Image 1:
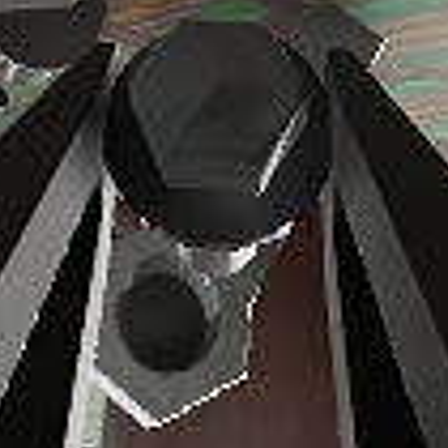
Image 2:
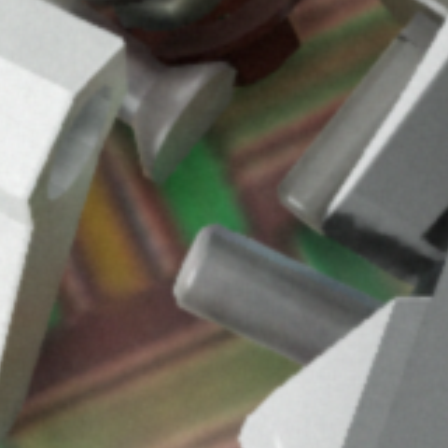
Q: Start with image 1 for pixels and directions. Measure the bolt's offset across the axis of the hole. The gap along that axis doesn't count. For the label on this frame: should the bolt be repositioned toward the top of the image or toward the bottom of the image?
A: Bottom
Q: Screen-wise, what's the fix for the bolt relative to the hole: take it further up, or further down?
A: Take it further down on the screen.
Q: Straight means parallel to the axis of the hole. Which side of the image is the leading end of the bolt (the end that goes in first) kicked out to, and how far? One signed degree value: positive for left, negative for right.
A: -5°
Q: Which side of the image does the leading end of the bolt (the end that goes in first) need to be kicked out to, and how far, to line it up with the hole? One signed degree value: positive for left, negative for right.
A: 5°
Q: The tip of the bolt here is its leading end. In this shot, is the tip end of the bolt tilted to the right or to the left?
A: It's tilted to the right.
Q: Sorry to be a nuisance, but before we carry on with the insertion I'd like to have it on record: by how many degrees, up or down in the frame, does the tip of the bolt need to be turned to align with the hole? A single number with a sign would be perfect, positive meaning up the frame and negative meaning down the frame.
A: +14°
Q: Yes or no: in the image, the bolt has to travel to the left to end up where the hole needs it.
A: Yes
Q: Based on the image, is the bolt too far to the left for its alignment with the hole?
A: No
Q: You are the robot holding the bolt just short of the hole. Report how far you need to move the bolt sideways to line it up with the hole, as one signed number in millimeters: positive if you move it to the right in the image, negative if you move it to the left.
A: -4.7 mm
